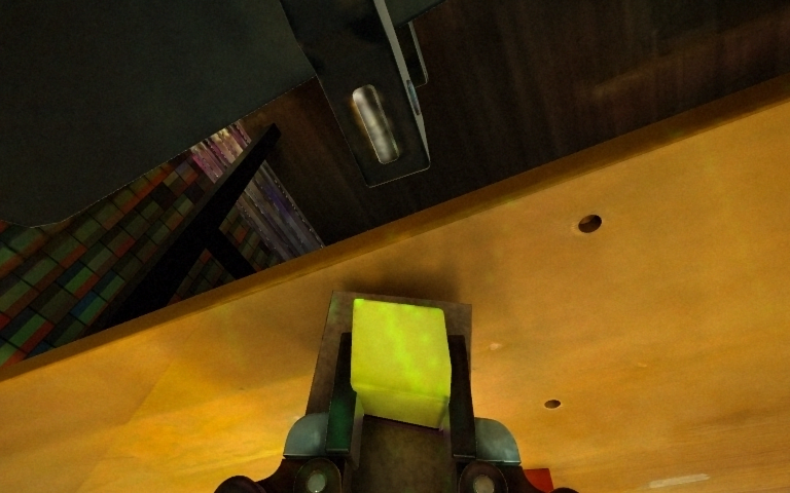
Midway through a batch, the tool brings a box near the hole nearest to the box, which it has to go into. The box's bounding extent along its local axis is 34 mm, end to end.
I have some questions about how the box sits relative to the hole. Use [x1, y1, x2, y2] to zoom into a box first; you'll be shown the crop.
[310, 300, 470, 460]
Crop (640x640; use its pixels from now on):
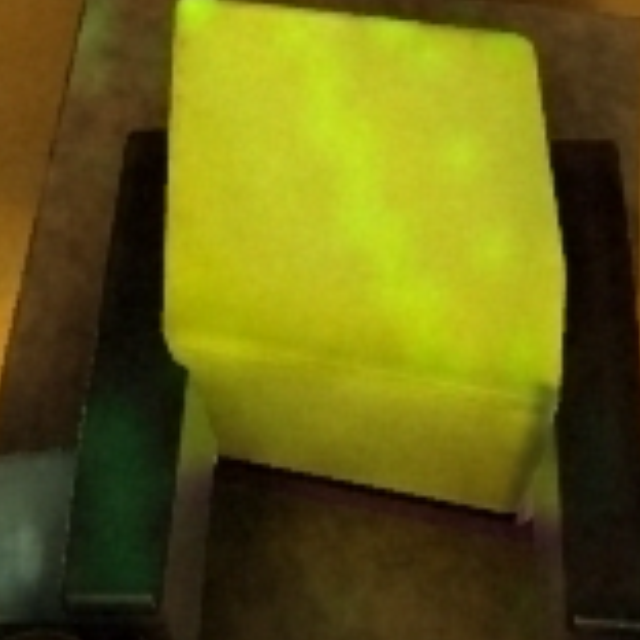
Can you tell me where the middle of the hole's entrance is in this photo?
(363, 325)
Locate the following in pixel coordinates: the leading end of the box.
(357, 325)
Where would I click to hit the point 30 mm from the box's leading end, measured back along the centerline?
(353, 204)
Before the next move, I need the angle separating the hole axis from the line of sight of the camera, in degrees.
13°
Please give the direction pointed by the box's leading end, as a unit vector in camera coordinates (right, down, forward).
[0.02, 0.59, 0.81]
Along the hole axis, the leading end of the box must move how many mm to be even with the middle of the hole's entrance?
Hard to tell from nearly end-on: probably 0 to 15 mm. A look from the side would help.
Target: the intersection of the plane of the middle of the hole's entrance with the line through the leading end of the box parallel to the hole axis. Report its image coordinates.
(357, 328)
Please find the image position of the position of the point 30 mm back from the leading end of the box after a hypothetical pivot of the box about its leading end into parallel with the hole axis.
(358, 231)
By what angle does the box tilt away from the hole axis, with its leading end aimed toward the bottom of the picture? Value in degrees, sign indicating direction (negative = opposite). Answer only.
4
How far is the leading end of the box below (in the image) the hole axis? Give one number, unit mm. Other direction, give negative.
0.3
